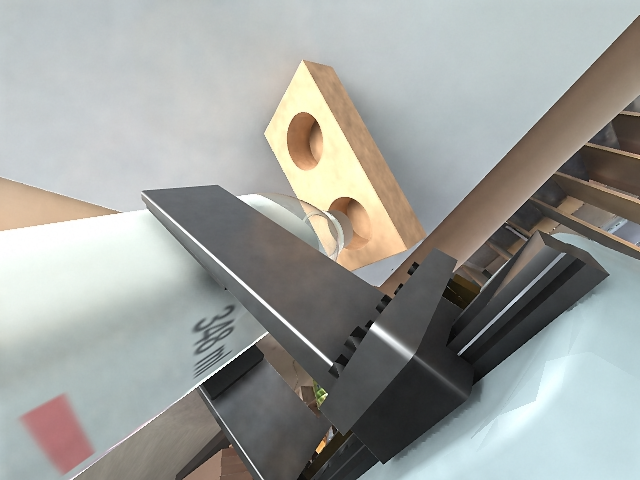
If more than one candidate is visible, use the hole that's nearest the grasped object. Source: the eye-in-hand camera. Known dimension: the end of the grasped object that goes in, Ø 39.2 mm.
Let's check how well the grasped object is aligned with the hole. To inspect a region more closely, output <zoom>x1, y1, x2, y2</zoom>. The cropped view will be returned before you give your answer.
<zoom>140, 70, 460, 390</zoom>
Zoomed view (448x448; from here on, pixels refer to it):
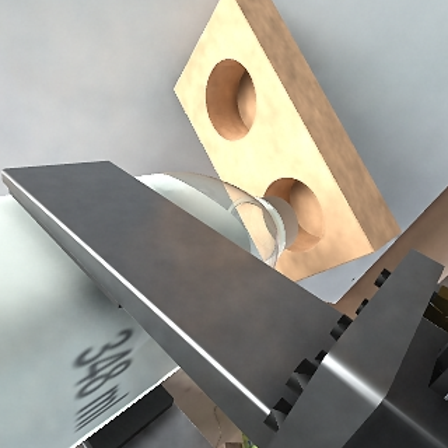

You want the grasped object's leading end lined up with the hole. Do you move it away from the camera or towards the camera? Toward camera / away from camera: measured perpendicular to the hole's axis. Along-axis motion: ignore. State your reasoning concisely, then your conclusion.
Leading end at (273, 223), hole at (290, 216)
Gap along the axis ≈ 6.0 mm
Pushed straight in, it lands at (280, 220)
Its miss has a component of 11.5 px away from the camera
Scale that way ≈ 1.25 px/mm
Offset = 11.5 / 1.25 = 9.2 mm
=> Towards

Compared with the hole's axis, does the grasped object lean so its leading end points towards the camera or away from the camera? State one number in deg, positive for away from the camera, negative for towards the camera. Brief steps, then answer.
If it were straight, the grasped object would be seen about 46° from end-on
It's seen about 35° from end-on
Its rear end leans 46 - 35 = 11° towards the camera, so its leading end points away from the camera
=> 11
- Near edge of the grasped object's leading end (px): (295, 213)
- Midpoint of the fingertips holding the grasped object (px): (62, 266)
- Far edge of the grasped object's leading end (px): (253, 232)
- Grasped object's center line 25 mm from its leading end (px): (248, 234)
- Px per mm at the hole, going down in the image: 1.7
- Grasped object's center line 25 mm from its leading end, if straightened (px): (242, 237)
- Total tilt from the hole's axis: 10°
